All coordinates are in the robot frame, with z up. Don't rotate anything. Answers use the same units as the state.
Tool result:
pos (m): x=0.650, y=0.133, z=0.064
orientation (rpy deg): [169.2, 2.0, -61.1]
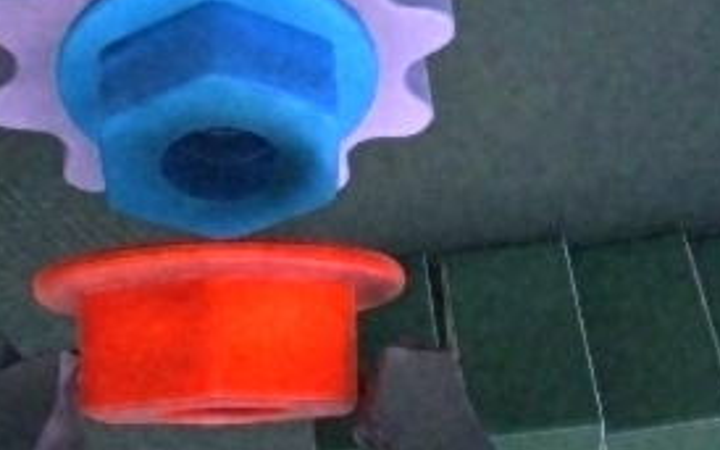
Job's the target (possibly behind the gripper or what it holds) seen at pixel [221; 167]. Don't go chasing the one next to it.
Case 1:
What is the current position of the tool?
x=0.650, y=0.133, z=0.064

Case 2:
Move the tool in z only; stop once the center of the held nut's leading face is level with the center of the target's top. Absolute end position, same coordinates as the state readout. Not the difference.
x=0.650, y=0.133, z=0.050
